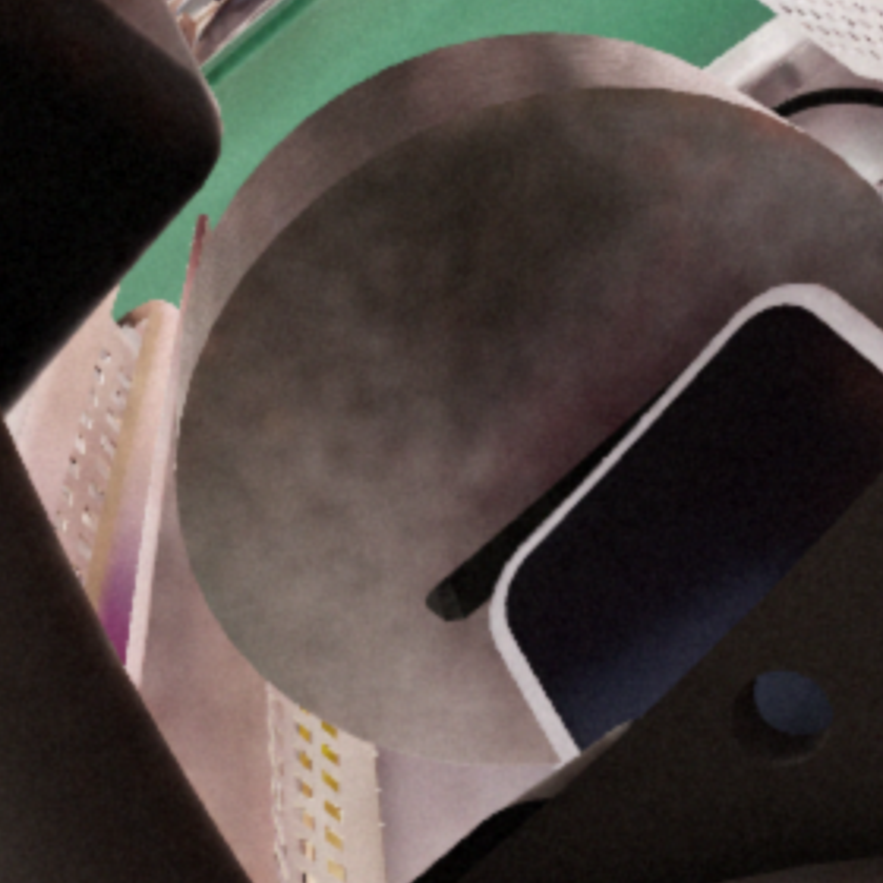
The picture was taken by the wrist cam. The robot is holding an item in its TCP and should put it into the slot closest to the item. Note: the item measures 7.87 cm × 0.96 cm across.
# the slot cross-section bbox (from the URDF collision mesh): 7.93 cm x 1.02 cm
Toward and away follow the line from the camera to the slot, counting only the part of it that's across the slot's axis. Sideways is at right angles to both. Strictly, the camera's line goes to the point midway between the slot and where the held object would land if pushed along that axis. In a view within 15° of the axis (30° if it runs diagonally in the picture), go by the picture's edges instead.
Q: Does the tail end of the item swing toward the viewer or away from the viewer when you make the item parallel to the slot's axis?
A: toward
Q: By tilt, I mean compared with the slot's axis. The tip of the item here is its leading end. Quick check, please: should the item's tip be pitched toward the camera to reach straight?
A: No
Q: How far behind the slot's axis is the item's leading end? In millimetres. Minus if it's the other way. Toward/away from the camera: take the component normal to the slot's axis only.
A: -15.8
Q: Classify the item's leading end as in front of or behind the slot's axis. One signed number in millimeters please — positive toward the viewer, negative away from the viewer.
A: 15.8
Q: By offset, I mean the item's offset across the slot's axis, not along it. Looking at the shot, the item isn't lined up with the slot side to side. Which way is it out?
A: Right
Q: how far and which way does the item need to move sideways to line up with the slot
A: 10.3 mm left
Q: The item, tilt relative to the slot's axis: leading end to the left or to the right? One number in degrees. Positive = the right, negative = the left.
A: -4
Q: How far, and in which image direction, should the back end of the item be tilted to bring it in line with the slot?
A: 4° to the left
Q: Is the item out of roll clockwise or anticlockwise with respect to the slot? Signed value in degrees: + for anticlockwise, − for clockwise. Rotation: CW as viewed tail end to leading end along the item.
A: 6
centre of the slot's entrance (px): [592, 481]
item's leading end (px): [637, 441]
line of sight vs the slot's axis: 37°
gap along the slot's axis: 18.0 mm
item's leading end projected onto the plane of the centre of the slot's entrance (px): [605, 391]
